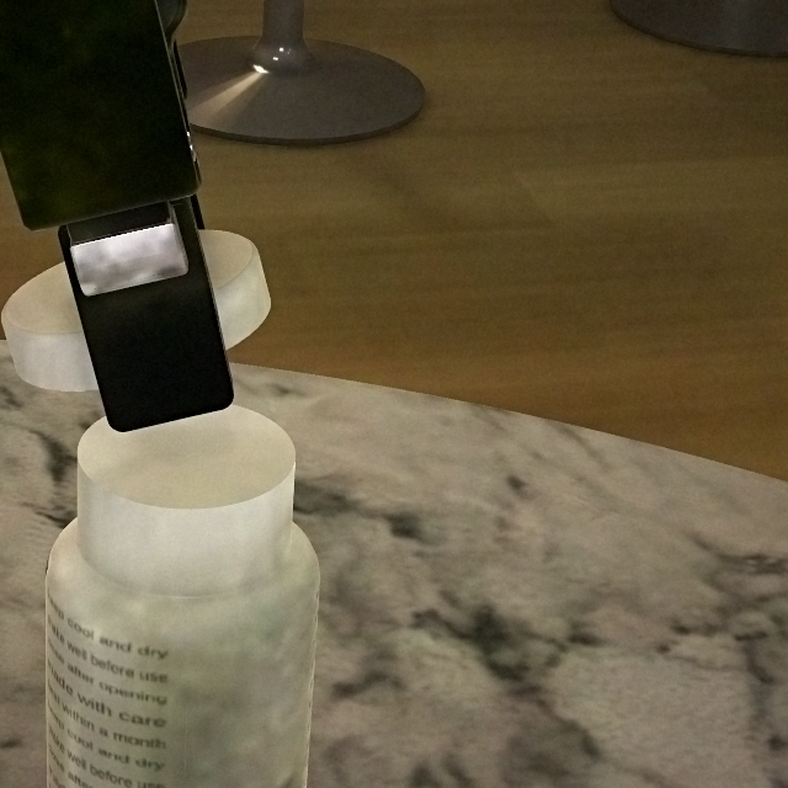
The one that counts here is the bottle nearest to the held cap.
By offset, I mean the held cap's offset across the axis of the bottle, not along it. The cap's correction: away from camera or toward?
Away from the camera.

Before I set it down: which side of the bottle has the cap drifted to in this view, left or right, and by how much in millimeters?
Left, 8.2 millimeters

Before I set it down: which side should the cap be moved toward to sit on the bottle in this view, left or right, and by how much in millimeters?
Right, 8.2 millimeters

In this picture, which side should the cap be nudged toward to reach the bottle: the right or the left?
It should be nudged toward the right.

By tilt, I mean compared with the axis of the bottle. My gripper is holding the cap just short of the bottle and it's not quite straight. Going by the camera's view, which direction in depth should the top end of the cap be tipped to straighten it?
Toward the camera

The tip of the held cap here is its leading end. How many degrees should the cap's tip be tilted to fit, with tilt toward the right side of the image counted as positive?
-16°
